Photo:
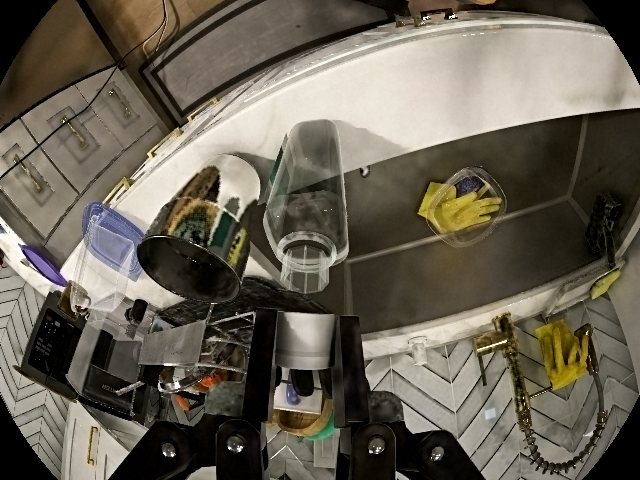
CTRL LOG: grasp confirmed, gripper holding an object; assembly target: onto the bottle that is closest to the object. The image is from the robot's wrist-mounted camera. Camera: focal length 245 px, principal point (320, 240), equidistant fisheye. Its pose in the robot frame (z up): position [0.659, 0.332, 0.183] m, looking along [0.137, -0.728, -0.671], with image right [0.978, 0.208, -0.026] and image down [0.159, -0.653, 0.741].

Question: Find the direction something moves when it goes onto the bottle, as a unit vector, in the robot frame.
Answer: [0.00, 0.00, -1.00]

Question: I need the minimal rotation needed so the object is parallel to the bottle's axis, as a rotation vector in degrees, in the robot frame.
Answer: [-24, -4, 0]

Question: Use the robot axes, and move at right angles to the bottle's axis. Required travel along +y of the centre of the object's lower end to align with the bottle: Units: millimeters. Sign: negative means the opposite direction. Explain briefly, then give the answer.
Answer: Move right ≈ -1.2 mm, along [0.99, 0.13, 0.00]
Move farther from the camera ≈ -4.6 mm, along [0.13, -0.99, 0.00]
y: -1.2 × 0.13 + -4.6 × -0.99 = 4.4 mm
Answer: 4.4

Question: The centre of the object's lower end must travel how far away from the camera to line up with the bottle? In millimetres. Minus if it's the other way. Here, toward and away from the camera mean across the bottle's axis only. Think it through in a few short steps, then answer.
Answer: Leading end at (305, 313), bottle at (304, 282)
Gap along the axis ≈ 10.6 mm
Pushed straight on, it lands at (307, 288)
Its miss has a component of 6.3 px farther from the camera
Scale that way ≈ 1.36 px/mm
Offset = 6.3 / 1.36 = 4.6 mm
Answer: -4.6

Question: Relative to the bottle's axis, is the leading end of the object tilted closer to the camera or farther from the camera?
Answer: closer

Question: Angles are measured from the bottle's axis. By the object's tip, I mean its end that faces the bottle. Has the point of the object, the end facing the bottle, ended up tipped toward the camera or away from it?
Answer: Toward the camera

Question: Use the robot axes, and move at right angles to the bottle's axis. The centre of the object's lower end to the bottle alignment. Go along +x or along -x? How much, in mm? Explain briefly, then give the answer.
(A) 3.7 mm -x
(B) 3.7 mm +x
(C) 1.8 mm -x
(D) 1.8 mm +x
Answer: Move right ≈ -1.2 mm, along [0.99, 0.13, 0.00]
Move farther from the camera ≈ -4.6 mm, along [0.13, -0.99, 0.00]
x: -1.2 × 0.99 + -4.6 × 0.13 = -1.8 mm
Answer: C

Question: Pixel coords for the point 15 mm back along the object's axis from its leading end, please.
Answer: (303, 353)

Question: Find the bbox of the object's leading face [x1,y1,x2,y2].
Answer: [274, 311, 337, 314]

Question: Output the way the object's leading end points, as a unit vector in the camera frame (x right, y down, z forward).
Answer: [0.05, -0.95, 0.31]

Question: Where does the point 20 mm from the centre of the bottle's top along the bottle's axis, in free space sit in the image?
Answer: (300, 332)

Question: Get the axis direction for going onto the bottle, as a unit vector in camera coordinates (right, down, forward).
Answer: [0.03, -0.74, 0.67]

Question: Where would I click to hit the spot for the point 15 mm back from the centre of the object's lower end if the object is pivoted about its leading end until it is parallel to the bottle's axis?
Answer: (303, 352)

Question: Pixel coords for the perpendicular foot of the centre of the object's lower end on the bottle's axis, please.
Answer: (302, 307)
